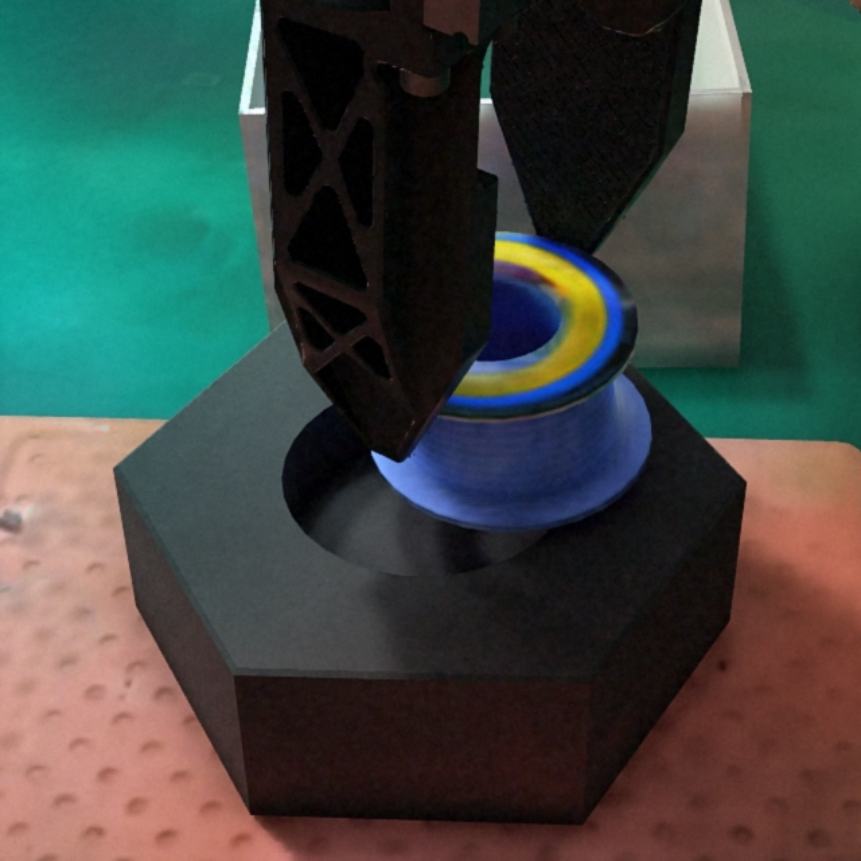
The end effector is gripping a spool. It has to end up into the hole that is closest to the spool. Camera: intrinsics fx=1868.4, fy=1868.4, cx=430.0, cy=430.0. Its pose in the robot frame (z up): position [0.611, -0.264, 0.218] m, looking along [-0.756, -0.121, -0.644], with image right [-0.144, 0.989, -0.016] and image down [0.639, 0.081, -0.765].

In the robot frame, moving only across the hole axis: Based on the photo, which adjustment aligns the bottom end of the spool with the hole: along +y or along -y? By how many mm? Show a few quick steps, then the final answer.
Move right ≈ -12.5 mm, along [-0.13, 0.99, 0.00]
Move farther from the camera ≈ -6.6 mm, along [-0.99, -0.13, 0.00]
y: -12.5 × 0.99 + -6.6 × -0.13 = -11.5 mm
Answer: -y, 11.5 mm
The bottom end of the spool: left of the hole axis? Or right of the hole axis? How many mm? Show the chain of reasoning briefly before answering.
Lower end at (510, 434), hole at (427, 471)
Gap along the axis ≈ 1.7 mm
Pushed straight in, it lands at (509, 442)
Its miss has a component of 82.8 px right
Scale that way ≈ 6.64 px/mm
Offset = 82.8 / 6.64 = 12.5 mm
Answer: Right, 12.5 mm
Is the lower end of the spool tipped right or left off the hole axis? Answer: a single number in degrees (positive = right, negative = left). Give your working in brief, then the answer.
Lower end at (510, 434)
20 mm back along its center line: (508, 327)
If it were straight, that would be at (511, 328)
The difference has a component of 2.8 px left
At about 6.93 px/mm, that's 2.8 / 6.93 = 0.4 mm
Its rear end leans asin(0.4 / 20) = 1° that way, so its lower end points right
Answer: 1
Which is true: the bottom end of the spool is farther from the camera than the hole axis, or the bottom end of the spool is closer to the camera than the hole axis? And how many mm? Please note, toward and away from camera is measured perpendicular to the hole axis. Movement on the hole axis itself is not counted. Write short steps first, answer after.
Lower end at (510, 434), hole at (427, 471)
Gap along the axis ≈ 1.7 mm
Pushed straight in, it lands at (509, 442)
Its miss has a component of 28.8 px farther from the camera
Scale that way ≈ 4.35 px/mm
Offset = 28.8 / 4.35 = 6.6 mm
Answer: Farther, 6.6 mm
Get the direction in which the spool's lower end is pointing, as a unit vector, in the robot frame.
[0.00, 0.02, -1.00]
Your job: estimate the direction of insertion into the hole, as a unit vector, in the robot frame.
[0.00, 0.00, -1.00]
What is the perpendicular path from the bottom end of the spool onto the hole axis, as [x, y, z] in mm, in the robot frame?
[8.2, -11.5, 0.0]
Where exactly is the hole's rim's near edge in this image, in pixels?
(424, 576)
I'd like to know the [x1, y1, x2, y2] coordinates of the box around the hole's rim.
[281, 379, 572, 576]
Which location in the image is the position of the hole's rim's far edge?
(429, 379)
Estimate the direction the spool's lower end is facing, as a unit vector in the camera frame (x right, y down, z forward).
[0.04, 0.77, 0.64]
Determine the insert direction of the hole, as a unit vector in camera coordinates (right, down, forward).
[0.02, 0.77, 0.64]
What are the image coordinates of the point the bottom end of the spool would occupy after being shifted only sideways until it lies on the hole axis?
(427, 463)
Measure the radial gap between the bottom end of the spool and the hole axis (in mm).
14.1 mm
